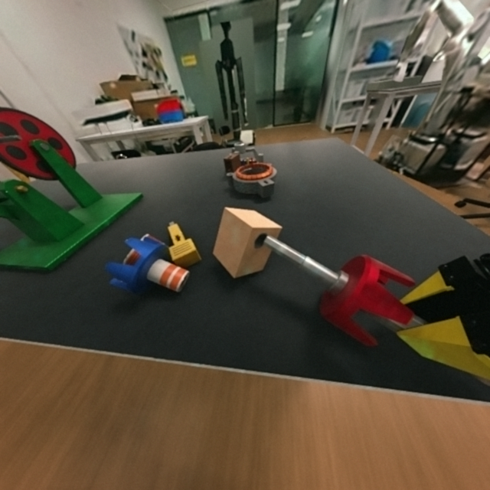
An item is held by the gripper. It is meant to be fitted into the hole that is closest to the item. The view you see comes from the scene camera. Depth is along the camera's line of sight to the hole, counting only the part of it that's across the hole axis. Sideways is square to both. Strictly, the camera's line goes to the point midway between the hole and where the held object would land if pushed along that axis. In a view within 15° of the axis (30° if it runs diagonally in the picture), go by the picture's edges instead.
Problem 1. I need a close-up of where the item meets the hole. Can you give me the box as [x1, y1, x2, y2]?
[230, 180, 330, 280]
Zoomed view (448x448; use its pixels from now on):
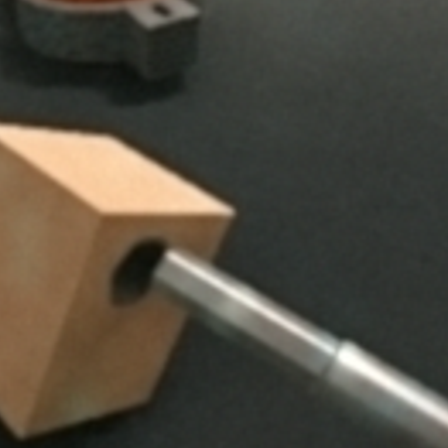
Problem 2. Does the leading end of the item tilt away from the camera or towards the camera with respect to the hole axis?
towards
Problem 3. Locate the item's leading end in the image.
(161, 267)
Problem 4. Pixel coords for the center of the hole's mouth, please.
(138, 272)
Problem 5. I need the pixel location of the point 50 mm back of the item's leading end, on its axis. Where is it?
(386, 403)
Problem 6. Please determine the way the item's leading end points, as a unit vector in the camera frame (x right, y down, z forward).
[-0.80, -0.52, 0.31]
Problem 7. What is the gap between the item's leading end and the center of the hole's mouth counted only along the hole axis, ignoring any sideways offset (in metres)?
0.0044 m
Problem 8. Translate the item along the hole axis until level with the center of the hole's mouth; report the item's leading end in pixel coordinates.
(147, 257)
